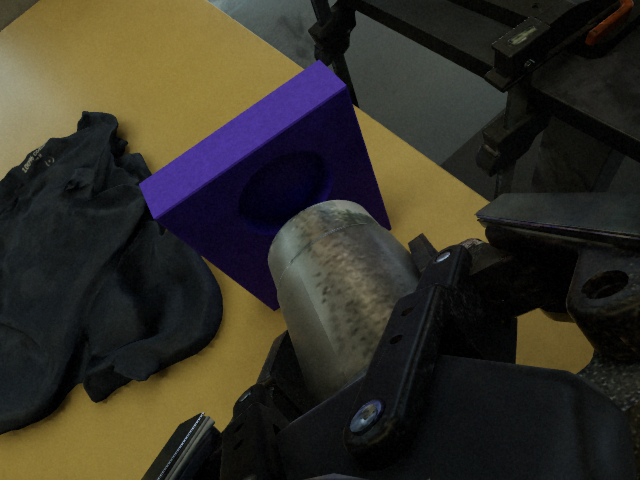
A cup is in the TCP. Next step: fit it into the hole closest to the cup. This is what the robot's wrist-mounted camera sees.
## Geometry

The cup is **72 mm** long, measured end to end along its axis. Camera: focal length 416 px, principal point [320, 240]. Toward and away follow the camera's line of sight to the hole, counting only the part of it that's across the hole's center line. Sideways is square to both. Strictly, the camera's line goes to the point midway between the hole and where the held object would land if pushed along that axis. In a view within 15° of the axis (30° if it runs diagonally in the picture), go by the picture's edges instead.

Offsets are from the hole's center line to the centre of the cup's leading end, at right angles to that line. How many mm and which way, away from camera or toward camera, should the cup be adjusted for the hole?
6 mm away from the camera.

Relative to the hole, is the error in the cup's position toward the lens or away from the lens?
Toward the lens

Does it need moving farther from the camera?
Yes.

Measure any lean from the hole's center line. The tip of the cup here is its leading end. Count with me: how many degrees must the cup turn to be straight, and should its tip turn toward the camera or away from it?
4 degrees, toward the camera.

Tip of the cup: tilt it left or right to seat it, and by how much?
Left by 3°

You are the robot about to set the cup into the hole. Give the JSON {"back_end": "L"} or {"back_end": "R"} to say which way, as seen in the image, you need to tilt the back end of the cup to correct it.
{"back_end": "R"}
